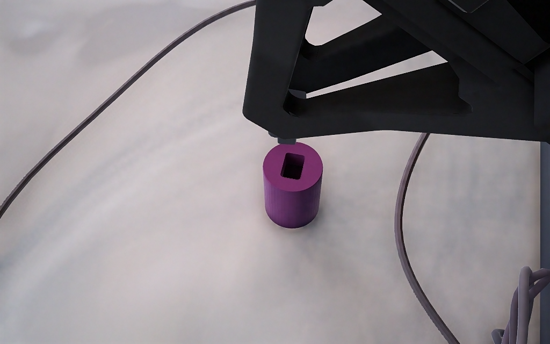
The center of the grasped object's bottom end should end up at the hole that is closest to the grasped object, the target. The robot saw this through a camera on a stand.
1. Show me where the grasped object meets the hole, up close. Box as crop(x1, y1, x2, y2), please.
crop(200, 80, 350, 230)
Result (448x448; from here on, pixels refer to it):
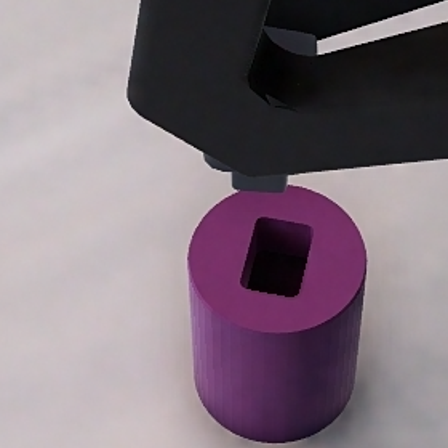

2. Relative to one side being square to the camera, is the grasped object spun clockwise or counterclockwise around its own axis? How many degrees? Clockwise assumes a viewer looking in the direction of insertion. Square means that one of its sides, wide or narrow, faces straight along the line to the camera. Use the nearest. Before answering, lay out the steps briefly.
Across its lower end, its midline runs from (234, 154) to (289, 158)
Square to the camera, that would run from (234, 156) to (290, 156)
So it's rolled about 5° clockwise
So: 5 degrees clockwise

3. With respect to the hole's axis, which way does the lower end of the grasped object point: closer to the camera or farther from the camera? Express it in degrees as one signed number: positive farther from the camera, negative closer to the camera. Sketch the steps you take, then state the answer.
If it were straight, the grasped object would be seen about 36° from end-on
It's seen about 37° from end-on
Its tail end leans 37 - 36 = 1° farther from the camera, so its lower end points closer to the camera
So: -1

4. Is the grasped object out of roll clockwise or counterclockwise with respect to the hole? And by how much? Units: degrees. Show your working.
Across its lower end, its midline runs from (234, 154) to (289, 158)
Matched to the hole, that would run from (235, 152) to (289, 161)
So it's rolled about 7° counterclockwise
So: 7 degrees counterclockwise

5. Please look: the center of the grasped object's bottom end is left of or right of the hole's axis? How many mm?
1.8 mm left

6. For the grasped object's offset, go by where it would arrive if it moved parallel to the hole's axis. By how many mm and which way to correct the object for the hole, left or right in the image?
1.8 mm right

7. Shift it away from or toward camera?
Away

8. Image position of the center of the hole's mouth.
(277, 256)

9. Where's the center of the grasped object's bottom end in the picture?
(262, 156)

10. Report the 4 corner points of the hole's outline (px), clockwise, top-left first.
(257, 215), (315, 226), (297, 298), (238, 287)

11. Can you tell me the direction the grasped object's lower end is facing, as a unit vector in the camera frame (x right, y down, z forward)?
[0.02, 0.55, 0.84]

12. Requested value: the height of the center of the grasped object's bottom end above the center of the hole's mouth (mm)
24.0

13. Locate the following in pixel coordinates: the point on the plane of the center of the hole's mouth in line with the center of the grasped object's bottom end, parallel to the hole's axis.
(261, 285)

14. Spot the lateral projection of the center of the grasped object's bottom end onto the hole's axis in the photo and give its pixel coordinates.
(280, 126)
